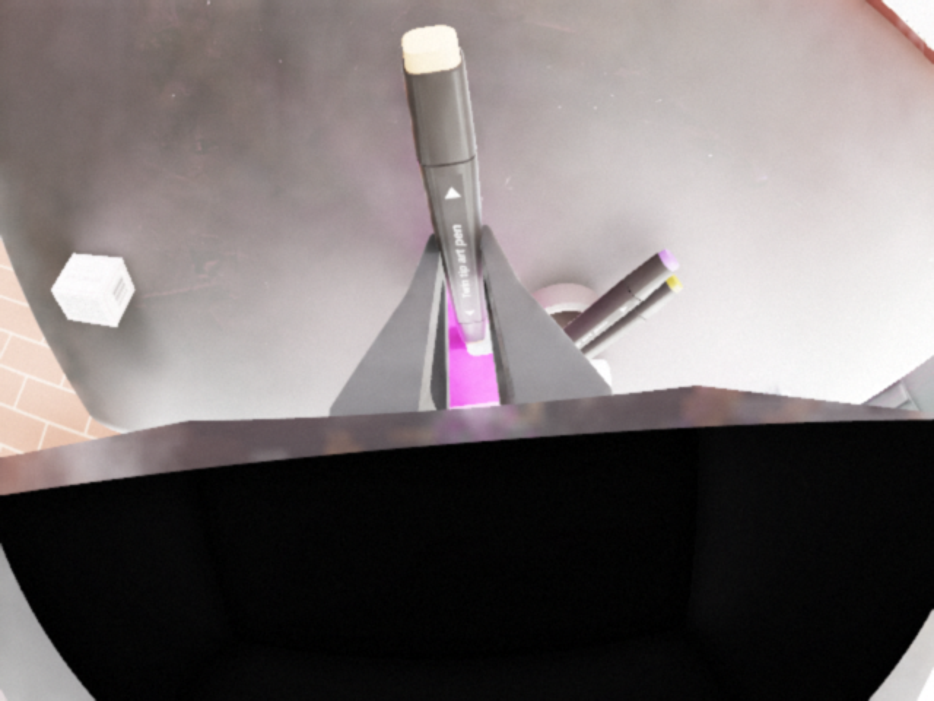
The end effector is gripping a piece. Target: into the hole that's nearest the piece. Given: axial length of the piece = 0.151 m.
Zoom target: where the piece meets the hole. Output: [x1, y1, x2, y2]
[380, 250, 530, 400]
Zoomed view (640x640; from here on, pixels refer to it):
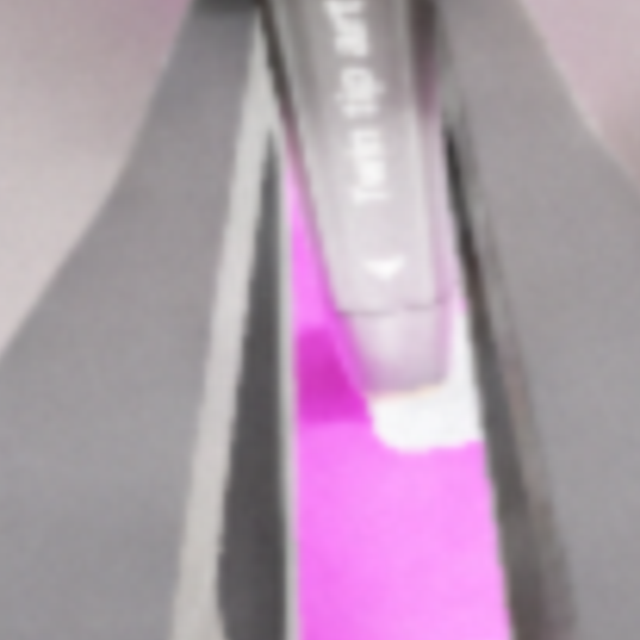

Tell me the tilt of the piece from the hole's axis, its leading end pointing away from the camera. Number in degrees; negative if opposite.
+15

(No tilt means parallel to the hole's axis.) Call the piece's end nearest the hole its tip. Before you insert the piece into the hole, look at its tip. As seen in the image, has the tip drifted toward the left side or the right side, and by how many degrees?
The left side, 3 degrees

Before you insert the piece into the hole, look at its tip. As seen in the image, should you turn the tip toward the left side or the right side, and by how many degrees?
The right side, 3 degrees

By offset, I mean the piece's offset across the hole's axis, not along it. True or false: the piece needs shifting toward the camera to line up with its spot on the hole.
True

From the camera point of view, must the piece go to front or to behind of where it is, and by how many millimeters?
To front, 2.5 mm
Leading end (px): x=400, y=360
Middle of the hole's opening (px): x=445, y=379
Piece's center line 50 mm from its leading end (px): x=369, y=149
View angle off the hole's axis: 36 degrees
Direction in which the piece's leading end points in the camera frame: [0.07, 0.34, 0.94]
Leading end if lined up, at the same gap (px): x=441, y=367
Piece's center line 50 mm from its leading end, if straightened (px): x=311, y=48
